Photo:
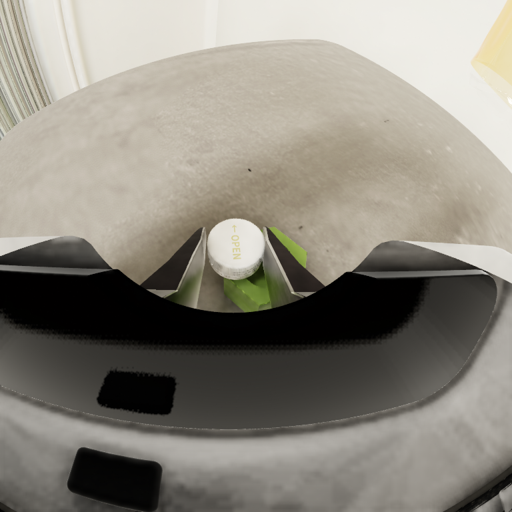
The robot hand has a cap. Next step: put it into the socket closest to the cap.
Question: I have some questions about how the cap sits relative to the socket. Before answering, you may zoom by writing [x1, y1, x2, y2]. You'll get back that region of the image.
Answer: [110, 140, 330, 360]
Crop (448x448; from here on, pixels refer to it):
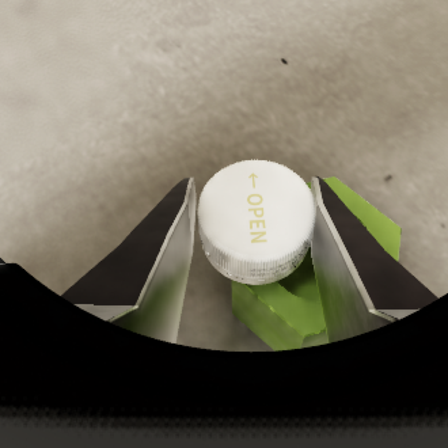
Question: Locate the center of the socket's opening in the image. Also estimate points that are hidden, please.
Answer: [320, 249]
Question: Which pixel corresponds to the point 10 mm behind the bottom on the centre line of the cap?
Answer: [256, 216]
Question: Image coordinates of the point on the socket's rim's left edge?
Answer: [265, 238]
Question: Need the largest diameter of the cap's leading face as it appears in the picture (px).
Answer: 109
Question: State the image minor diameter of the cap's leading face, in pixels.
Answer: 97
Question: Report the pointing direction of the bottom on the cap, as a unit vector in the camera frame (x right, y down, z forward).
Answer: [-0.10, 0.45, 0.89]
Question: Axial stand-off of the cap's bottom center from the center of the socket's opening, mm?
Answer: 2 mm
